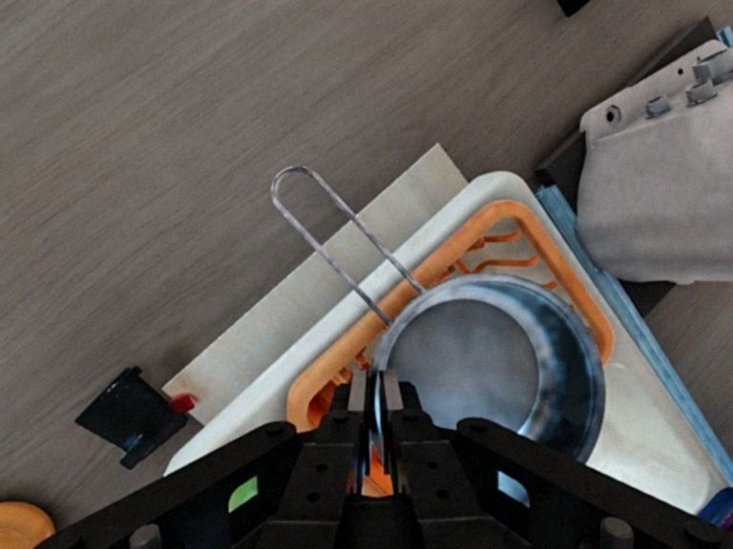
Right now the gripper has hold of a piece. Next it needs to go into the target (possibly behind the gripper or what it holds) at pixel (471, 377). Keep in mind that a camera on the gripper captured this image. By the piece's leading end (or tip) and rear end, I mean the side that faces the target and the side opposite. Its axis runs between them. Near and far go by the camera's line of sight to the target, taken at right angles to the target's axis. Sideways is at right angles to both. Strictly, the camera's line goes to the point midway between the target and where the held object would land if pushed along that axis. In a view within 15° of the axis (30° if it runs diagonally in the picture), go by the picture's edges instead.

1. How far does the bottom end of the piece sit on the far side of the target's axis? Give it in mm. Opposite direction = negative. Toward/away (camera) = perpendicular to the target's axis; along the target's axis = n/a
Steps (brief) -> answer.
Leading end at (463, 377), target at (471, 377)
Gap along the axis ≈ 9.7 mm
Pushed straight in, it lands at (454, 370)
Its miss has a component of 18.1 px towards the camera
Scale that way ≈ 1.74 px/mm
Offset = 18.1 / 1.74 = 10.4 mm
Final answer: -10.4
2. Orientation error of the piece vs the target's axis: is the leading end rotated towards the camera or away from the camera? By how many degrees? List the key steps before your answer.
If it were straight, the piece would be seen about 35° from end-on
It's seen about 24° from end-on
Its rear end leans 35 - 24 = 11° towards the camera, so its leading end points away from the camera
Final answer: 11° away
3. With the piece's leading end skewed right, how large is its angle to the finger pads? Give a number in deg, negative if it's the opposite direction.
-7
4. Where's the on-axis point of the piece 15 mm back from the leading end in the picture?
(475, 386)
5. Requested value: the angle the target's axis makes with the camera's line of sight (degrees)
36
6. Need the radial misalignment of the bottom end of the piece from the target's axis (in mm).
10.7
